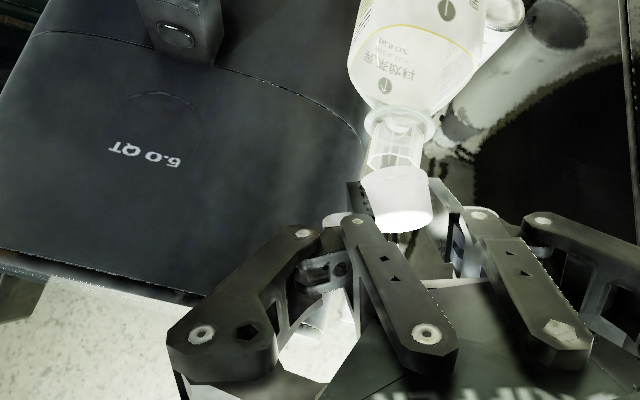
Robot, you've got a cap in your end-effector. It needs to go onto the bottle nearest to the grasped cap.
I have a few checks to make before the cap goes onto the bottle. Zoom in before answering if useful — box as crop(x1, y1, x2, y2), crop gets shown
crop(320, 110, 450, 240)
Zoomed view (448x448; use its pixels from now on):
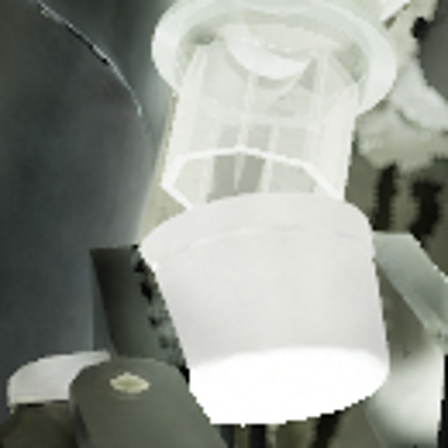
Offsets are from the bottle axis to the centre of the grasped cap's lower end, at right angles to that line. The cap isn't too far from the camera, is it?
No, it isn't.
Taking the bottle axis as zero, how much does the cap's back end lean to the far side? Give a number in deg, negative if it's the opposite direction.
-1
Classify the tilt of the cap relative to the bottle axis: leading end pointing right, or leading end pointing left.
Left
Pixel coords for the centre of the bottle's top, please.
(249, 191)
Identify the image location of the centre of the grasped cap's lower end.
(252, 244)
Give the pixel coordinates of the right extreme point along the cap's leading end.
(368, 235)
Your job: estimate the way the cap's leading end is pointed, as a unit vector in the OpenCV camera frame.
[-0.04, -0.92, 0.39]
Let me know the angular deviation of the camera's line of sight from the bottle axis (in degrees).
63°
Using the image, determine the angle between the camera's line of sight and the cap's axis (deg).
65°
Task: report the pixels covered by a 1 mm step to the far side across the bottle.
3.5
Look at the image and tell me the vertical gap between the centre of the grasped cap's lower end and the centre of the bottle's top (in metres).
0.0087 m
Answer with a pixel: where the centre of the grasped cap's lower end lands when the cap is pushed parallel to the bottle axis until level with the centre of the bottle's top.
(262, 184)
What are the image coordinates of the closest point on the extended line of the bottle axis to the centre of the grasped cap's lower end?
(239, 251)
